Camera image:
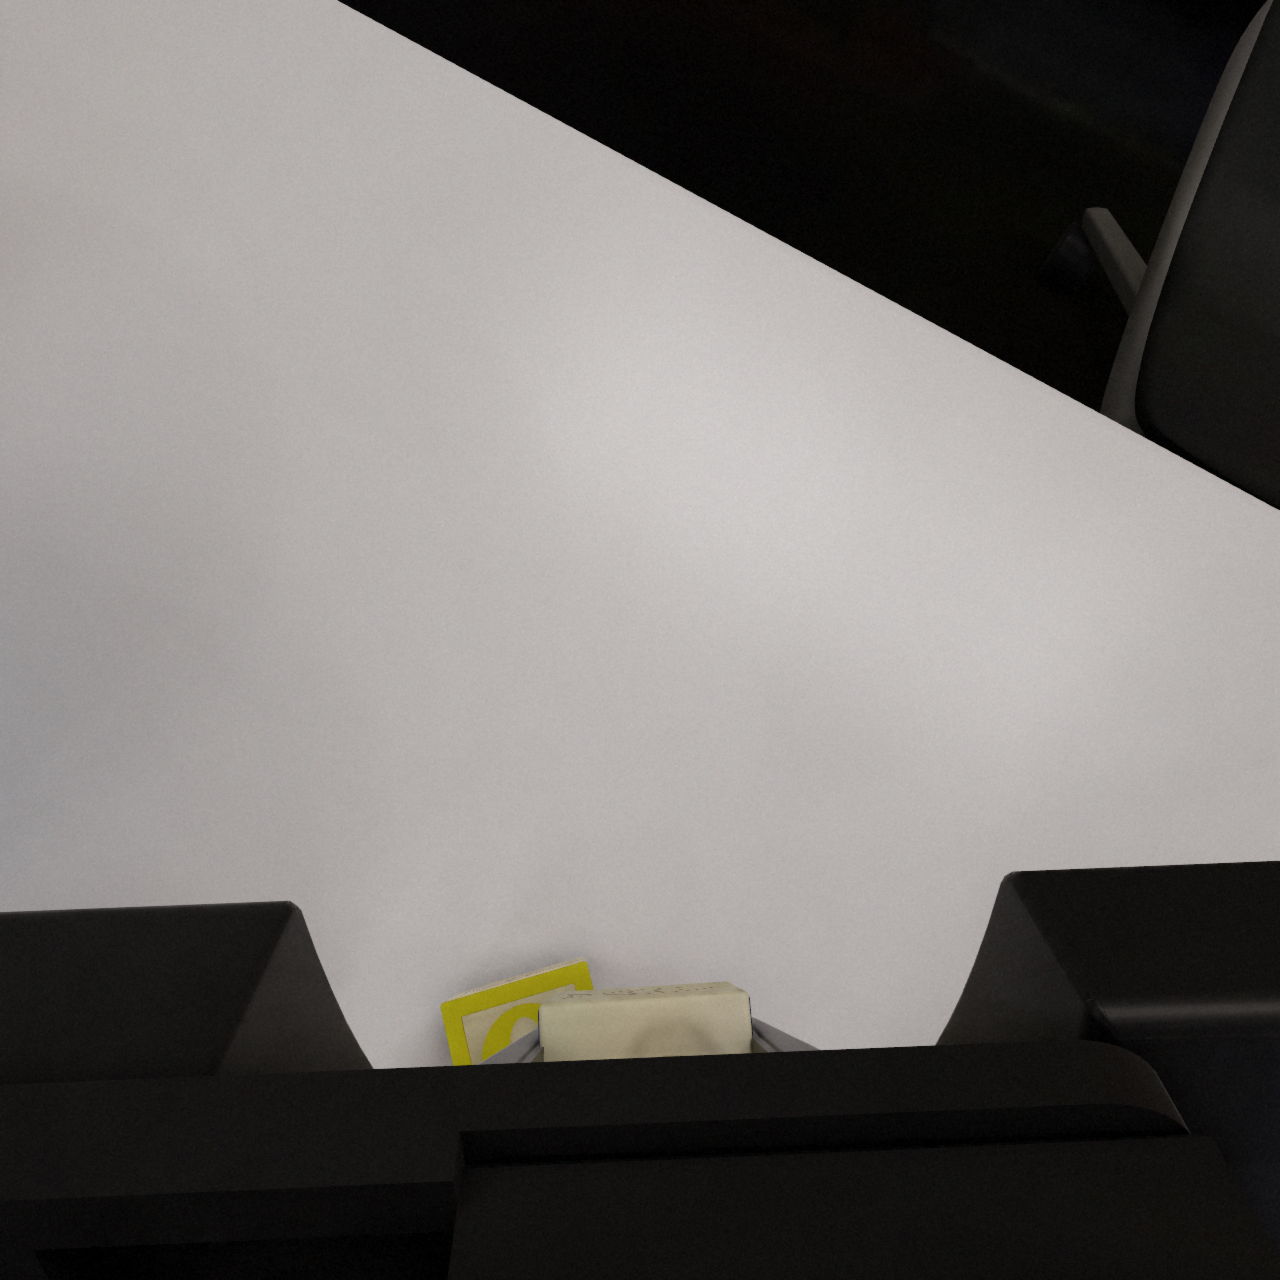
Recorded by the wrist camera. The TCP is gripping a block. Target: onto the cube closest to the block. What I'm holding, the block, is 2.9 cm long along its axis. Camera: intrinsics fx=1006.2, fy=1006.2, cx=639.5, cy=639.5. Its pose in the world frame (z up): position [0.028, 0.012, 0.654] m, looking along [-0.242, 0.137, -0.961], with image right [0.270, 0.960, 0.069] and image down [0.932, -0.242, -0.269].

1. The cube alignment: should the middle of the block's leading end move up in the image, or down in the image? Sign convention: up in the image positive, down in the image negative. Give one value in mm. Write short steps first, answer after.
Leading end at [648, 1082], cube at [531, 1059]
Gap along the axis ≈ 33.7 mm
Pushed straight on, it lands at [634, 1055]
Its miss has a component of 3.3 px up in the image
Scale that way ≈ 5.62 px/mm
Offset = 3.3 / 5.62 = 0.6 mm
Answer: -0.6

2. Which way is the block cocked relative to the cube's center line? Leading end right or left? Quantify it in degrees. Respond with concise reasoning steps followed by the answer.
Leading end at [648, 1082]
10 mm back along its center line: [648, 1091]
If it were straight, that would be at [653, 1092]
The difference has a component of 4.4 px left
At about 6.64 px/mm, that's 4.4 / 6.64 = 0.7 mm
Its tail end leans asin(0.7 / 10) = 4° that way, so its leading end points right
Answer: 4° right

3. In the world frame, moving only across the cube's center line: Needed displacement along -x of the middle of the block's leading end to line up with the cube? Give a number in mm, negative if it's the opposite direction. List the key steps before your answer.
Move right ≈ -19.6 mm, along [0.27, 0.96, 0.00]
Move down in the image ≈ 0.6 mm, along [0.96, -0.27, 0.00]
x: -19.6 × 0.27 + 0.6 × 0.96 = -4.7 mm
Answer: 4.7

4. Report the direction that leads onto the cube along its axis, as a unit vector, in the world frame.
[0.00, 0.00, -1.00]

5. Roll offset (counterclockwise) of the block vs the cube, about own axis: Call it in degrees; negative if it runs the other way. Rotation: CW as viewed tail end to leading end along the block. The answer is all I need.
-12

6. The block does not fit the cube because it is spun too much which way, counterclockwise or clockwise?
clockwise

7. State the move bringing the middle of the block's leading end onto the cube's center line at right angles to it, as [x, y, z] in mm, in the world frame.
[-4.7, -19.0, 0.0]

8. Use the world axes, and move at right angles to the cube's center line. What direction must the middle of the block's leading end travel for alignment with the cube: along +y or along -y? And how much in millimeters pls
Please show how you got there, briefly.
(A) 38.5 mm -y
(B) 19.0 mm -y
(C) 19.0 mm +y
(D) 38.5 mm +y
Move right ≈ -19.6 mm, along [0.27, 0.96, 0.00]
Move down in the image ≈ 0.6 mm, along [0.96, -0.27, 0.00]
y: -19.6 × 0.96 + 0.6 × -0.27 = -19.0 mm
Answer: B

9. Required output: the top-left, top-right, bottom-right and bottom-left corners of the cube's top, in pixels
[438, 1003], [586, 959], [626, 1116], [473, 1165]

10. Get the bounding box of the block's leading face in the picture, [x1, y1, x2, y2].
[554, 980, 746, 1189]

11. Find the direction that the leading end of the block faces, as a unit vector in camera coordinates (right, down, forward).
[0.00, 0.28, 0.96]

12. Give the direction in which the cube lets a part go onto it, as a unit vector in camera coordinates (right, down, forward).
[-0.07, 0.27, 0.96]

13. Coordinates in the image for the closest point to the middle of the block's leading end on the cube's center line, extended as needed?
[524, 1087]
